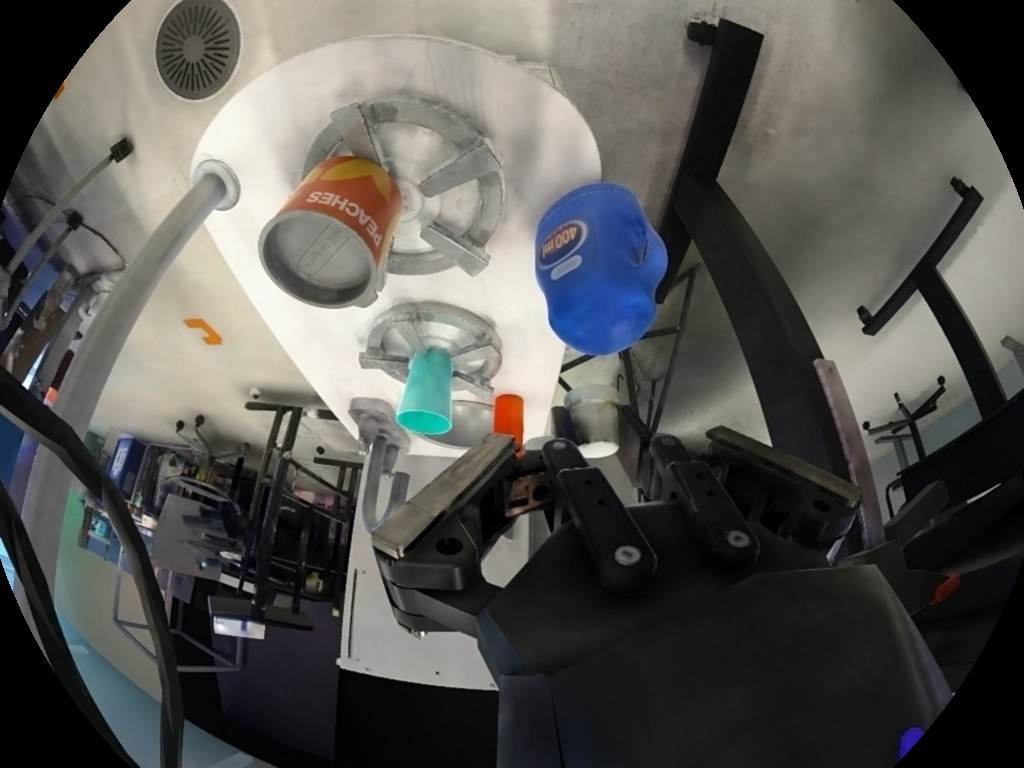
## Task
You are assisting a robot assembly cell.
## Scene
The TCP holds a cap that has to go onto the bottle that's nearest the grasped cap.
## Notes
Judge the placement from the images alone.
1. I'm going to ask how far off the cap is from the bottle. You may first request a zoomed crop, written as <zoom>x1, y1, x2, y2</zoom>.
<zoom>460, 260, 670, 470</zoom>
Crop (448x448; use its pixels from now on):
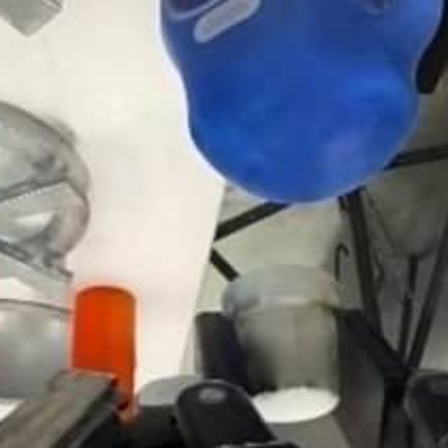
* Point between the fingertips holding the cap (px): (277, 354)
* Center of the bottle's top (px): (323, 182)
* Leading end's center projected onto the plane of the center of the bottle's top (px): (271, 203)
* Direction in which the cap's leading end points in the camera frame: [0.01, -0.86, 0.51]
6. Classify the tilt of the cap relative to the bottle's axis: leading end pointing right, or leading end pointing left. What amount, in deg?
Left, 0.6°
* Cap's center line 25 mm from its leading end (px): (290, 407)
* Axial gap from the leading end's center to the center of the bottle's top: 23.2 mm
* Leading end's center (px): (280, 294)
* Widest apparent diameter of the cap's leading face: 121 px
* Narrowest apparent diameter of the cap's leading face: 57 px
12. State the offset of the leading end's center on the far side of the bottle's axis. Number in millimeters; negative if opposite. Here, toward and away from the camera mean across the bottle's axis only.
5.7
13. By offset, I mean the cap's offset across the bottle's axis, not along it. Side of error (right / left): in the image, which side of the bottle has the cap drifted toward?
Left
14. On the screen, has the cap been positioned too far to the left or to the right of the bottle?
It has been positioned too far to the left.
